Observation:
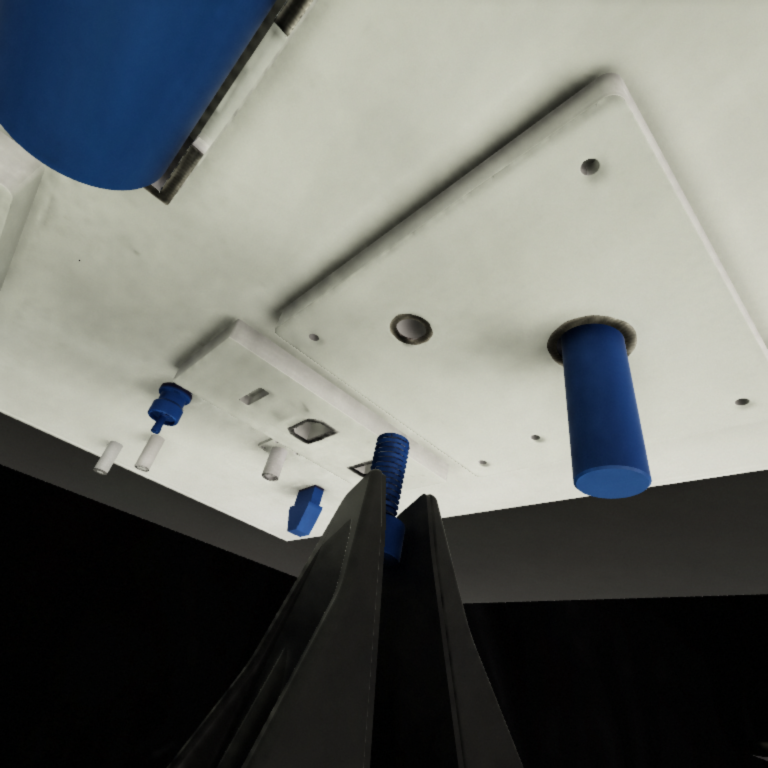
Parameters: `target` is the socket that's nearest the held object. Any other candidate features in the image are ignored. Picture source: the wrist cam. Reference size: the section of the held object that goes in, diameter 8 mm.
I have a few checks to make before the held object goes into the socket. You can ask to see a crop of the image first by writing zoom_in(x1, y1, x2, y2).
zoom_in(260, 290, 540, 570)
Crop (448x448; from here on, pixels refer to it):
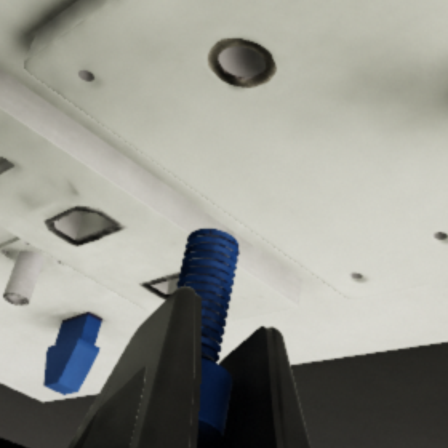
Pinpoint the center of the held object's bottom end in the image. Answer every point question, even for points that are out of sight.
[213, 242]
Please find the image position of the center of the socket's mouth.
[241, 63]
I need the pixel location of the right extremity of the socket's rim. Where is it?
[265, 68]
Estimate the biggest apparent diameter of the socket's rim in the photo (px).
49 px
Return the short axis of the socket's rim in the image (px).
33 px
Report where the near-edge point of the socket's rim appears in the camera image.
[245, 47]
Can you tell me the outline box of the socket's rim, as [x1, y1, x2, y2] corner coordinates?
[217, 46, 265, 80]
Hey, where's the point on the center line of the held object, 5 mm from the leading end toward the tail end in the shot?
[207, 271]
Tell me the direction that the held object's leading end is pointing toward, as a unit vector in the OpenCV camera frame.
[0.19, -0.79, 0.58]
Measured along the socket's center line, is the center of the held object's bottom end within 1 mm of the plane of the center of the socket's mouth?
No
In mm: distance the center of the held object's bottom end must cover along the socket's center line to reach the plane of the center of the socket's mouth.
38.7 mm
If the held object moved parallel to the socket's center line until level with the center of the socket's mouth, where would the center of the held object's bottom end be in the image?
[253, 56]
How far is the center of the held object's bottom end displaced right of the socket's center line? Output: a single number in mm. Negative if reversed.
+1.8
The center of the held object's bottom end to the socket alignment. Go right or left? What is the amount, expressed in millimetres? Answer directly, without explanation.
Left, 1.8 mm
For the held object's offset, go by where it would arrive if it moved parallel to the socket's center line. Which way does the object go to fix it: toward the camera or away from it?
Away from the camera, 2.7 mm.
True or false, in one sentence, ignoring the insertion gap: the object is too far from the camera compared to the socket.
False, it is not too far from the camera.
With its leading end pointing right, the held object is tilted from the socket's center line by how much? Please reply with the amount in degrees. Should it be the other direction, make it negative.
0
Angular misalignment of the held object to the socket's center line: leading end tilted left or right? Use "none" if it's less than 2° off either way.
none
